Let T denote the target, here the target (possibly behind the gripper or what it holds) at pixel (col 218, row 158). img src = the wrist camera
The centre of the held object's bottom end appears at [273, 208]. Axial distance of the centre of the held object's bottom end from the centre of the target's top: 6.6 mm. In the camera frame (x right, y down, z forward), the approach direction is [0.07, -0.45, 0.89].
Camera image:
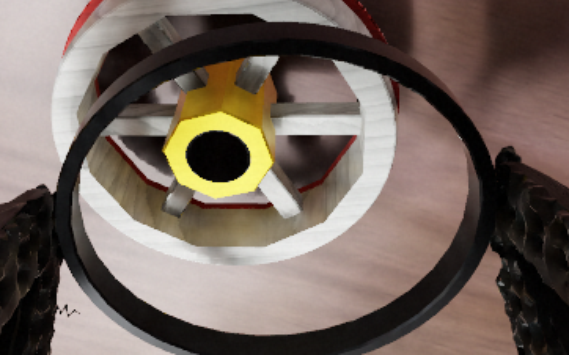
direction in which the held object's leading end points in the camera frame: [-0.01, -0.46, 0.89]

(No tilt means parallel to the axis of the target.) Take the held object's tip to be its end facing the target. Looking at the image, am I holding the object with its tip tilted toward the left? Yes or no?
Yes
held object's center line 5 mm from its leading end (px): [275, 229]

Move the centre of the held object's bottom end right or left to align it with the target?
left

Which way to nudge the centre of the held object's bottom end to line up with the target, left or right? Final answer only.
left

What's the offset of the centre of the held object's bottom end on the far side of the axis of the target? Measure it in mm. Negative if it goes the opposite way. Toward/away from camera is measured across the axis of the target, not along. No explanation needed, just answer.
+4.3

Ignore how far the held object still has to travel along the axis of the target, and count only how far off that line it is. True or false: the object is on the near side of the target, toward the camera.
False
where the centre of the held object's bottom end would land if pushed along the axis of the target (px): [274, 182]
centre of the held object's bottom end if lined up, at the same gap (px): [214, 182]
